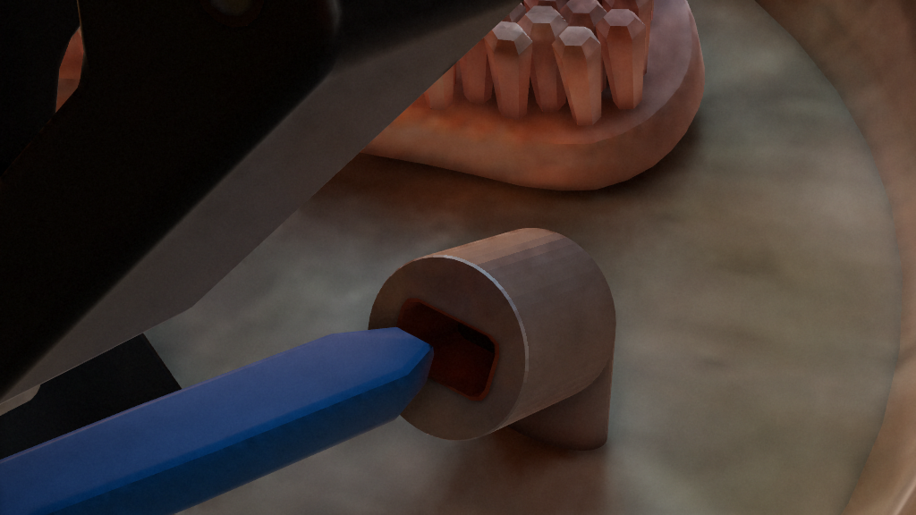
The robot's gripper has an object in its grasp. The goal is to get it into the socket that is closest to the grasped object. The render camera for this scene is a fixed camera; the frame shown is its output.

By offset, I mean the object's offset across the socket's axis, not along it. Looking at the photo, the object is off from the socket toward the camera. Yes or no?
No

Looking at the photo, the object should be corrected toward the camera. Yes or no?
Yes

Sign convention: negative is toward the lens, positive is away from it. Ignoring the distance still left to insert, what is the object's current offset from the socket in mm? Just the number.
5.0
